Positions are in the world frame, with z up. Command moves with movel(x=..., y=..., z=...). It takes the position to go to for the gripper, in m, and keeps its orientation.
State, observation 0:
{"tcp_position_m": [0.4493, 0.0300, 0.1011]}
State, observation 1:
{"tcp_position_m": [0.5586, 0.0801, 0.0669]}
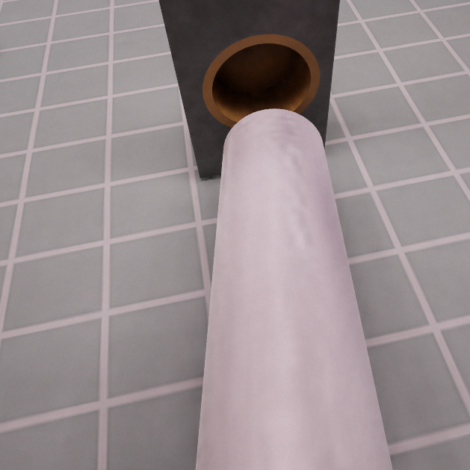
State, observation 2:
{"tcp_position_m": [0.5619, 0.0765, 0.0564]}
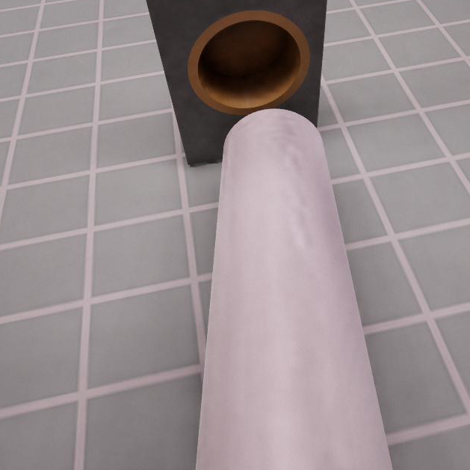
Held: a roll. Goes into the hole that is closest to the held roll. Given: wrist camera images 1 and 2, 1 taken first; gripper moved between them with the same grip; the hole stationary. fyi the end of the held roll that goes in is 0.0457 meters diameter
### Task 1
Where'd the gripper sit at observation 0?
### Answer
[0.4493, 0.0300, 0.1011]
